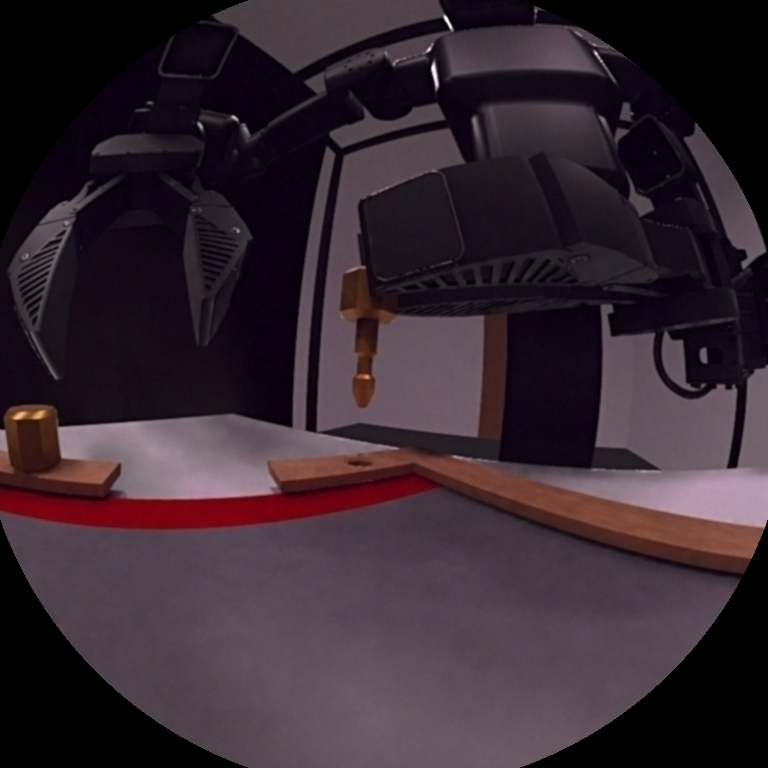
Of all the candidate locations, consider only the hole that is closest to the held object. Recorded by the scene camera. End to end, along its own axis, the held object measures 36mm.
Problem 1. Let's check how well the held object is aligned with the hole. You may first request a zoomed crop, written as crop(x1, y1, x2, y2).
crop(260, 270, 510, 520)
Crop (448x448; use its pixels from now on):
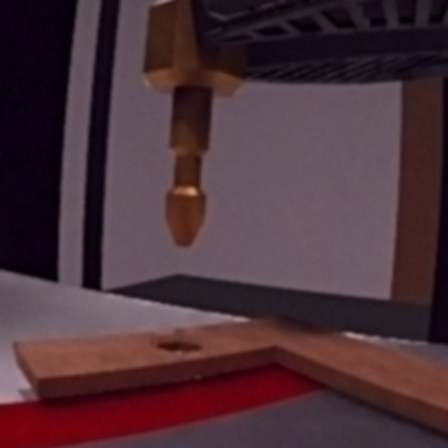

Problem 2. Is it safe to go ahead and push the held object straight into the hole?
Yes. It's lined up and straight, so push it straight in.
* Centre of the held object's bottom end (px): (183, 246)
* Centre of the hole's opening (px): (179, 342)
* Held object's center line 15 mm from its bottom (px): (189, 145)
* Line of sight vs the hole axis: 73°
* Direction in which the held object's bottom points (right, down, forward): [-0.06, 1.00, 0.00]
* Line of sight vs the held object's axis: 85°
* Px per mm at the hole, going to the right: 6.5
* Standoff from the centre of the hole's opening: 14.9 mm
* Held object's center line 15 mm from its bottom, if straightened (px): (188, 145)
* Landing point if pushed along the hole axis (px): (179, 342)
